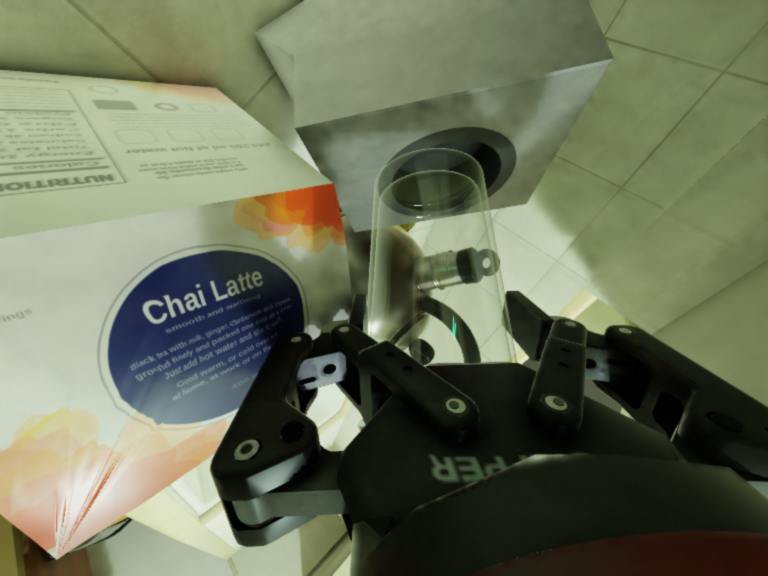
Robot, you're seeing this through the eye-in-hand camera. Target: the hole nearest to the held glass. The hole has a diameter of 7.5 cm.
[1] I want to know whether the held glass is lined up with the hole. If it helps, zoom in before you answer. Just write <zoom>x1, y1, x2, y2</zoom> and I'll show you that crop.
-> <zoom>240, 20, 670, 450</zoom>
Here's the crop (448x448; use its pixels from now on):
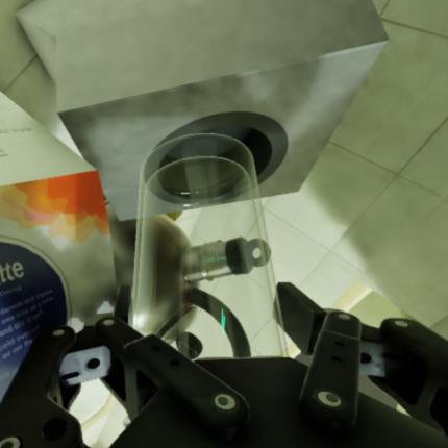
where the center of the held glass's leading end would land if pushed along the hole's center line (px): (193, 158)
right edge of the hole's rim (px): (271, 154)
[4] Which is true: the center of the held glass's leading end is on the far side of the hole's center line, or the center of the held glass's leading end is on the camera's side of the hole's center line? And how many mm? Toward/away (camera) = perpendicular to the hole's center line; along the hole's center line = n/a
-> camera's side, 16.3 mm
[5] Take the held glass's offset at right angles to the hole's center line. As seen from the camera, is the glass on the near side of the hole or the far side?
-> near
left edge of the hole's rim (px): (159, 182)
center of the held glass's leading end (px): (194, 167)
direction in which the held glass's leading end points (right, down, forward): [-0.02, -0.98, 0.19]
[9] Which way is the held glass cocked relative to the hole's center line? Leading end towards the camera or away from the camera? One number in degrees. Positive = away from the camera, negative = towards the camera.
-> -4
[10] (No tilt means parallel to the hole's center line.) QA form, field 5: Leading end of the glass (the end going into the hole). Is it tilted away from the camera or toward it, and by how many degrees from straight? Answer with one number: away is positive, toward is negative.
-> -4°
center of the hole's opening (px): (212, 169)
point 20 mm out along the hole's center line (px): (217, 195)
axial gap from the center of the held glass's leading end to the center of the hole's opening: 6.6 mm
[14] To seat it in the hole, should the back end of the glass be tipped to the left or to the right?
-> right
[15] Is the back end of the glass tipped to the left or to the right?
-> left
